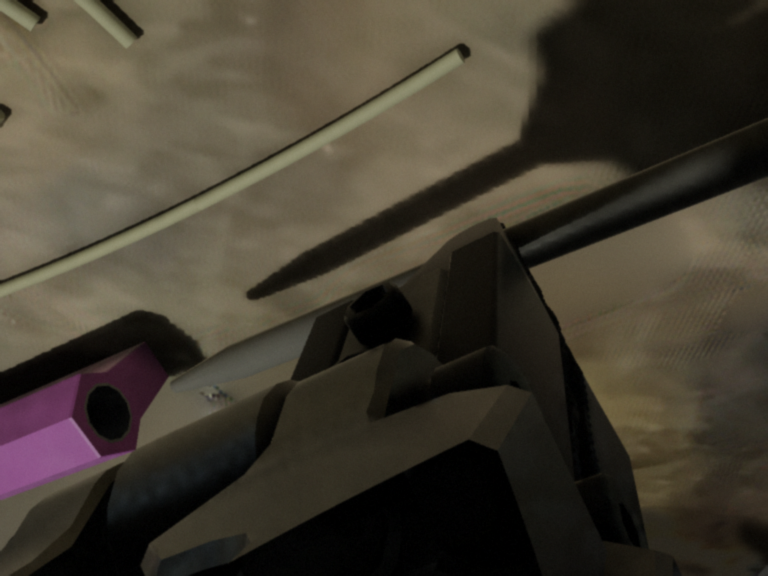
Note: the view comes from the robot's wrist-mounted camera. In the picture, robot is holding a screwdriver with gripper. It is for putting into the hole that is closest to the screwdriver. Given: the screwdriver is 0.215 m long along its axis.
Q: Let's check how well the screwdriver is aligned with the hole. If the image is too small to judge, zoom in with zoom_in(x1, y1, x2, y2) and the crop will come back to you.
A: zoom_in(20, 230, 320, 530)
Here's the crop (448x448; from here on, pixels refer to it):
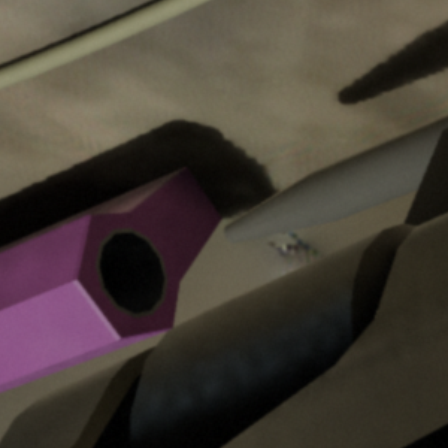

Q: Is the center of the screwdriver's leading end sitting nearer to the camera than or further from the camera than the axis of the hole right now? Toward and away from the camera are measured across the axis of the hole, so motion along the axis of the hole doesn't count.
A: Nearer

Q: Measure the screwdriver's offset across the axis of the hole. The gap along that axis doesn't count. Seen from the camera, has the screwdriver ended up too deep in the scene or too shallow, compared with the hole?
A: Too shallow

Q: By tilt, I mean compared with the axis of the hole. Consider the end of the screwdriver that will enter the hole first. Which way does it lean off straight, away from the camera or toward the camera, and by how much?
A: Away from the camera, 8°
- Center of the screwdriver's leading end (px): x=232, y=233
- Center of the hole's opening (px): x=132, y=272
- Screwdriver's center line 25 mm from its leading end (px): x=393, y=168
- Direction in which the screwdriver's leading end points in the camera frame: [-0.80, 0.33, 0.49]
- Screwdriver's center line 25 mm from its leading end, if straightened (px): x=411, y=161
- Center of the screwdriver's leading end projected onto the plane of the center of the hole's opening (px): x=116, y=279
